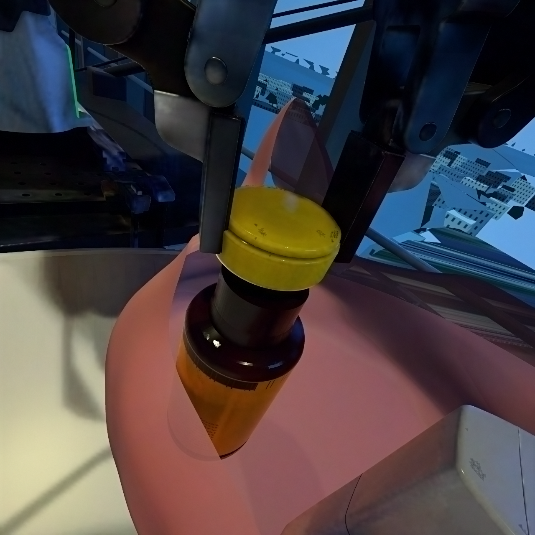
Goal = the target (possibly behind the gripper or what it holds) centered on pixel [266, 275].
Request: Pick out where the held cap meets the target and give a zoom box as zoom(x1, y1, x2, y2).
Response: zoom(170, 170, 330, 330)
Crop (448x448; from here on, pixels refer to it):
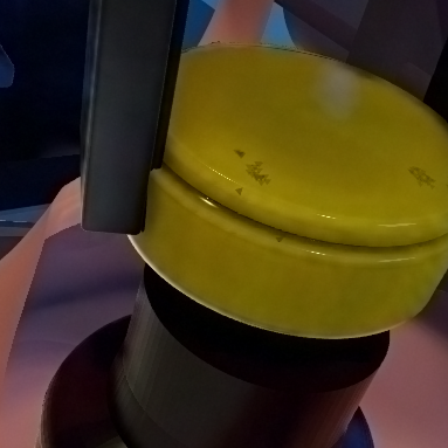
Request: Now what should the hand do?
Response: Swing the held cap's top 3° to the right, pivoting on its lower end. Shift the held cap 1.9 mm to the right and 4.8 mm nearer to the camera. Then slide it straight on.
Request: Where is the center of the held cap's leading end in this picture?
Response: (283, 222)
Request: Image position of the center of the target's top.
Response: (270, 296)
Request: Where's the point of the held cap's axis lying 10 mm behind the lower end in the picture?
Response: (305, 153)
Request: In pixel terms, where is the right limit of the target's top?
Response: (390, 343)
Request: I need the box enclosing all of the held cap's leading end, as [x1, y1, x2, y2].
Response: [119, 136, 437, 338]
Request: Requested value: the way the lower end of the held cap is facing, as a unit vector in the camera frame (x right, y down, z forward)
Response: [-0.25, 0.76, 0.60]
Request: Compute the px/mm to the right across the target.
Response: 8.1
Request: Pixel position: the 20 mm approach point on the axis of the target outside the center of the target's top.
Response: (325, 159)
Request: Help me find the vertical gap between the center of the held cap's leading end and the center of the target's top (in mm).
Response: 7.6 mm
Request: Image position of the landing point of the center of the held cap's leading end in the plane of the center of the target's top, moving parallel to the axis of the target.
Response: (265, 270)
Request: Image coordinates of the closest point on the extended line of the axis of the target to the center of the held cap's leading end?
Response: (289, 248)
